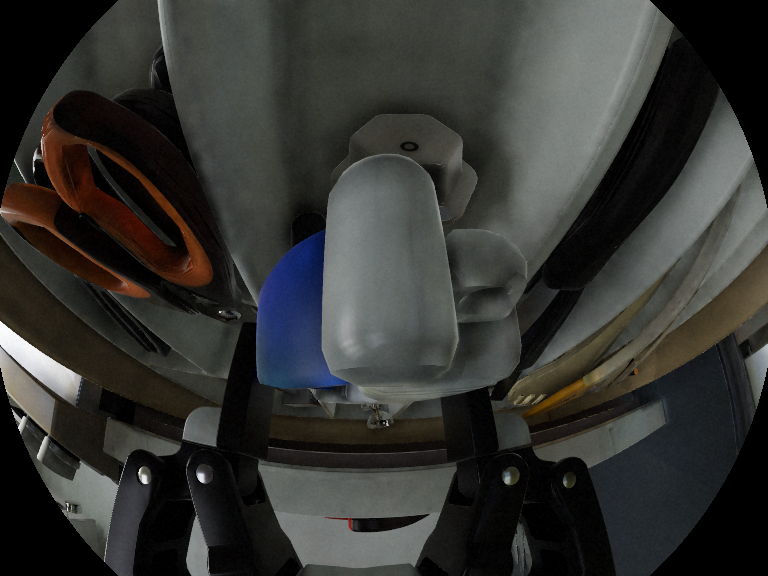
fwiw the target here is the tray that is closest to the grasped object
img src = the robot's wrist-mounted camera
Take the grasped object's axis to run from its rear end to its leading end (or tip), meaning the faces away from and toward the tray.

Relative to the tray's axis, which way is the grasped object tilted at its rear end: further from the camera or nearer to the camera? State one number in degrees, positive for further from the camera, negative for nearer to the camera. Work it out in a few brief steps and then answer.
Leading end at (357, 330)
20 mm back along its center line: (355, 391)
If it were straight, that would be at (356, 389)
The difference has a component of 2.1 px further from the camera
At about 0.71 px/mm, that's 2.1 / 0.71 = 3.0 mm
Its rear end leans asin(3.0 / 20) = 9° that way, so its leading end points nearer to the camera
Answer: 9

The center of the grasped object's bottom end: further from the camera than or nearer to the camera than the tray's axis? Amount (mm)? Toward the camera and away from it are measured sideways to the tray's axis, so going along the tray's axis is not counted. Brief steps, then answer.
Leading end at (357, 330), tray at (380, 306)
Gap along the axis ≈ 12.5 mm
Pushed straight in, it lands at (358, 299)
Its miss has a component of 7.0 px nearer to the camera
Scale that way ≈ 1.42 px/mm
Offset = 7.0 / 1.42 = 4.9 mm
Answer: Nearer, 4.9 mm

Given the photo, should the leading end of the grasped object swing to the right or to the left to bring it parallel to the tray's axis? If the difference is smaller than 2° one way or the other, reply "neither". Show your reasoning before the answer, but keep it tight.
Leading end at (357, 330)
20 mm back along its center line: (355, 391)
If it were straight, that would be at (356, 389)
The difference has a component of 1.4 px to the left
At about 3.24 px/mm, that's 1.4 / 3.24 = 0.4 mm
Its rear end leans asin(0.4 / 20) = 1° that way, so its leading end points to the right
Answer: neither
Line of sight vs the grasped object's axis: 73°
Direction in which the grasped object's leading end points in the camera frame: [0.00, -0.90, 0.44]
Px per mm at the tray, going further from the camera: 1.4
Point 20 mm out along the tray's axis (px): (381, 356)
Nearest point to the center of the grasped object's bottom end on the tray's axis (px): (381, 336)
